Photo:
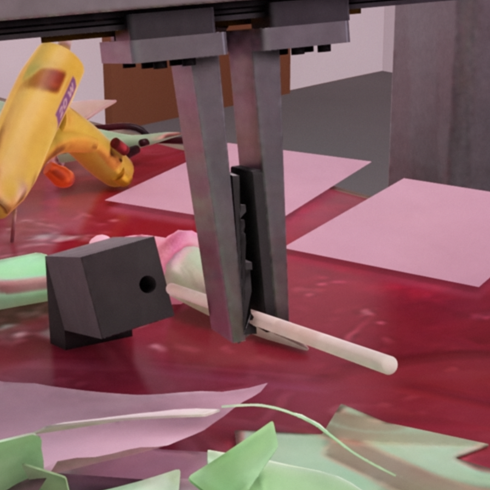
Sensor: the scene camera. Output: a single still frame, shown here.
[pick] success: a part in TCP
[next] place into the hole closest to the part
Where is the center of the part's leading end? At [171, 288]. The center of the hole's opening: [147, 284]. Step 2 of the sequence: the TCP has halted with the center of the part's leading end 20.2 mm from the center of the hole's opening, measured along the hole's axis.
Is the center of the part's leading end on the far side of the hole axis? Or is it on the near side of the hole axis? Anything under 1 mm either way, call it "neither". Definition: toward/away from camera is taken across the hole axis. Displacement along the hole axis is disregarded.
Far side
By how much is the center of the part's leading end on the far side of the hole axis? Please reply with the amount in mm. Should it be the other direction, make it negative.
+1.8
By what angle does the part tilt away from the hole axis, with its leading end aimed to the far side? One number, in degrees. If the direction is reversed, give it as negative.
+5
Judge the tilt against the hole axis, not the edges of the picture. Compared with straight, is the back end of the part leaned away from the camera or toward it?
Toward the camera
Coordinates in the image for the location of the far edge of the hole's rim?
[156, 285]
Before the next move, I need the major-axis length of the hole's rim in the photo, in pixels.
18 px
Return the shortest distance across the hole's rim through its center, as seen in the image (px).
17 px
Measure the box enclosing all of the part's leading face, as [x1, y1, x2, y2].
[165, 282, 176, 294]
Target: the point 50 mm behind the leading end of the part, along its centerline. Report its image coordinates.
[213, 303]
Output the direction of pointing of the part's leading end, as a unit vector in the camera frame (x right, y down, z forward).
[-0.35, -0.05, 0.94]
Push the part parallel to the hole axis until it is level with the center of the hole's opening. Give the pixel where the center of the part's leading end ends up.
[151, 286]
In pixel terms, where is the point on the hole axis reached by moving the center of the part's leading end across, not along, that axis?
[166, 286]
